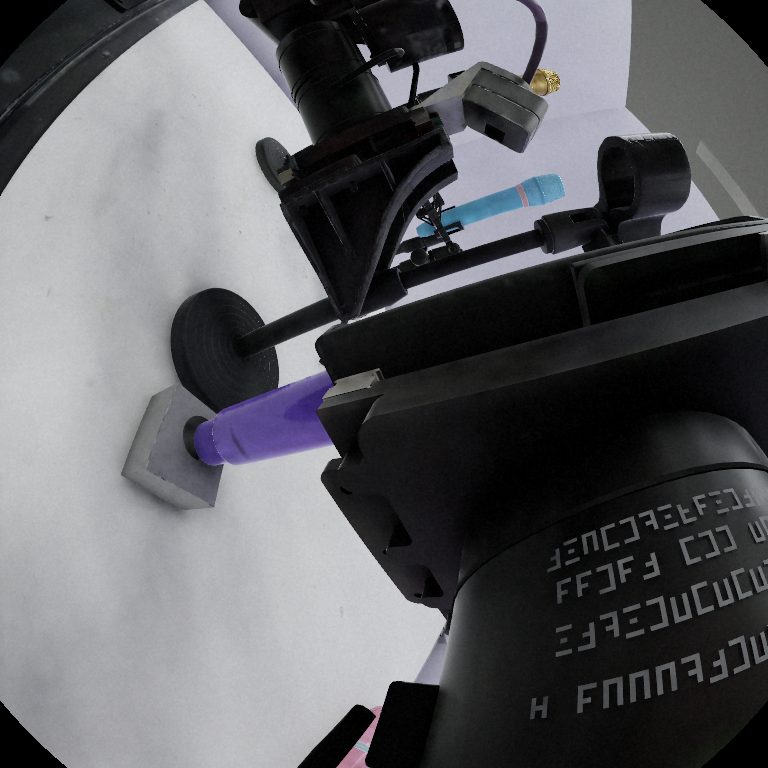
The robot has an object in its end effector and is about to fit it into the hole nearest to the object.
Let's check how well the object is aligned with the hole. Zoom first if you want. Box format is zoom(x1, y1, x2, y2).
zoom(120, 390, 300, 570)
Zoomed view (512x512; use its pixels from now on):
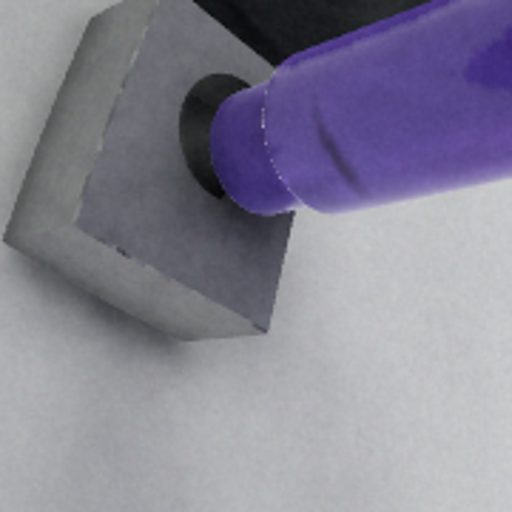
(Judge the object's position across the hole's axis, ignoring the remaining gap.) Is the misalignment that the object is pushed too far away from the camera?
Yes
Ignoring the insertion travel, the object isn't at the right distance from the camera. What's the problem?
It's too far from the camera.
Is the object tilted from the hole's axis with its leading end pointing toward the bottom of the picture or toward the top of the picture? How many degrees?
0°
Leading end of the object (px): [255, 153]
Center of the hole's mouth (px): [231, 138]
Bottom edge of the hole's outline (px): [250, 202]
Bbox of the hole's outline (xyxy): [179, 73, 279, 204]
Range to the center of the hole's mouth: 20.6 cm
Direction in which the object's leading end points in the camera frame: [-0.91, 0.28, 0.30]
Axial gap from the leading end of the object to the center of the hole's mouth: 4.3 mm
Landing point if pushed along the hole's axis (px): [242, 157]
